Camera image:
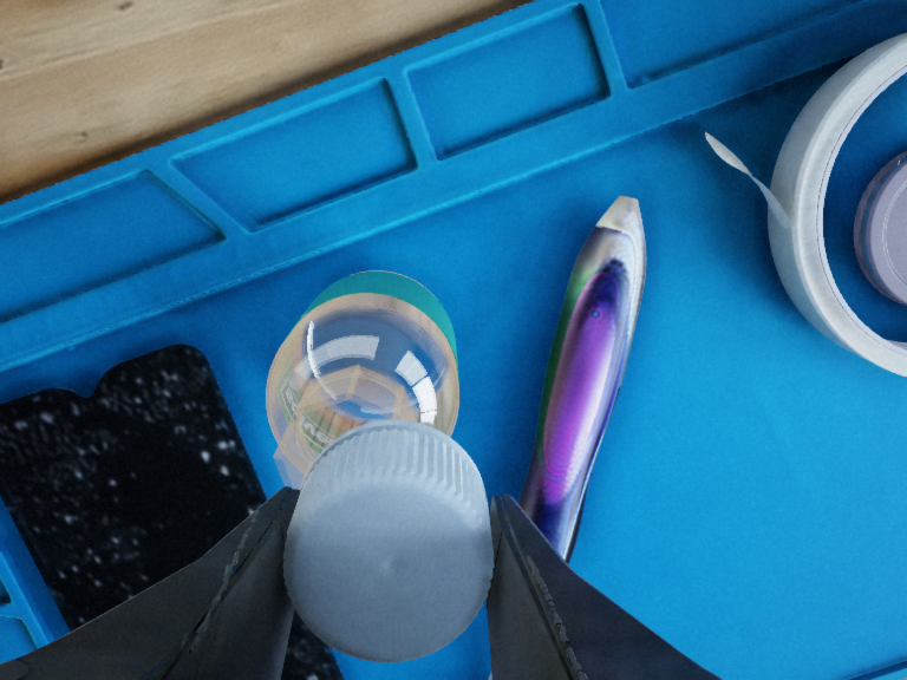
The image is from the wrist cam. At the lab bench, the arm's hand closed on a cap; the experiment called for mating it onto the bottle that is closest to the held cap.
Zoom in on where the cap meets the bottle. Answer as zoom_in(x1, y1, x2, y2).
zoom_in(180, 300, 550, 670)
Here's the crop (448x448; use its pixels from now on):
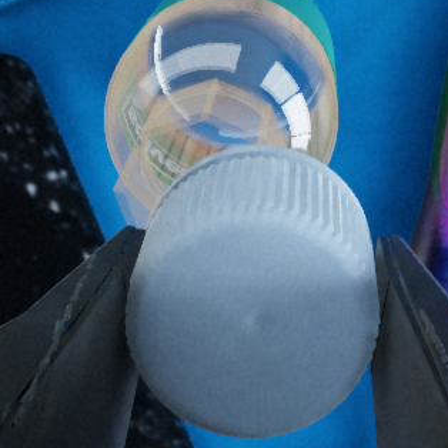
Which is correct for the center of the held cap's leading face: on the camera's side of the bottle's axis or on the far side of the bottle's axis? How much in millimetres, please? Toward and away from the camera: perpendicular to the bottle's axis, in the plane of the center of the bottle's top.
far side, 2 mm
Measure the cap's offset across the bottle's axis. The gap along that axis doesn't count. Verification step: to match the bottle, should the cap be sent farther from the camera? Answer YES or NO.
NO
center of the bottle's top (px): [200, 195]
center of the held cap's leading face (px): [259, 251]
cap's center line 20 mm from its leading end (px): [252, 316]
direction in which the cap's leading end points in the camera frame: [-0.02, -0.22, 0.98]
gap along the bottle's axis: 13 mm
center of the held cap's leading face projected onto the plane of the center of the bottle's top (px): [263, 216]
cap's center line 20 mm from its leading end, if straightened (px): [252, 316]
